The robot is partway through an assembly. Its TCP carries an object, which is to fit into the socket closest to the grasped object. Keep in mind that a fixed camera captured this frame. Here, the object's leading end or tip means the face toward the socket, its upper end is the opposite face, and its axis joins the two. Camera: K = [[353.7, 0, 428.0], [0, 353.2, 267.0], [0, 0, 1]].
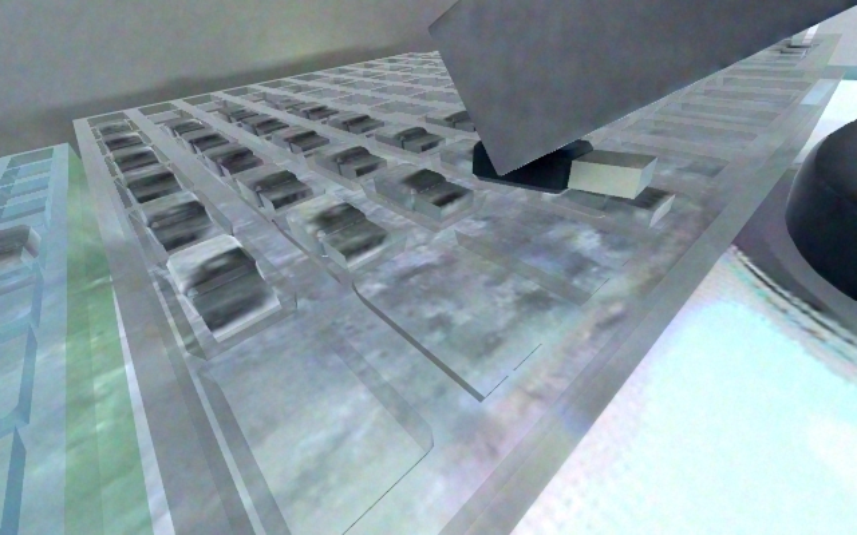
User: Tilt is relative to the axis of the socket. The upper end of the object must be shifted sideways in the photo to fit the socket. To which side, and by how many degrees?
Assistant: Left, 2°

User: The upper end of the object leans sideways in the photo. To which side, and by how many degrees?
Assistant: Right, 2°

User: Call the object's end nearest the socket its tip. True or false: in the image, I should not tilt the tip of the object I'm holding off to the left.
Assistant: True

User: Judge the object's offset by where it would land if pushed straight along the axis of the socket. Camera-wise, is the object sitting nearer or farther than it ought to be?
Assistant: nearer

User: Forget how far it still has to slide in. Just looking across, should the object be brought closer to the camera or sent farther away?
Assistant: farther away

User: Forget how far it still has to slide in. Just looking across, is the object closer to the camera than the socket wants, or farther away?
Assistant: closer

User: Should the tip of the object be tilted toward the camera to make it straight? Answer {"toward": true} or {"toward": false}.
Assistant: {"toward": false}

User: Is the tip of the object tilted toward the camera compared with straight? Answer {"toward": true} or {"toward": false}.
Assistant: {"toward": true}

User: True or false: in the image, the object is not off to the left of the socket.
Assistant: True

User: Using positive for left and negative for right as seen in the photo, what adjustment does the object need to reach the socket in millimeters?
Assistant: +2 mm
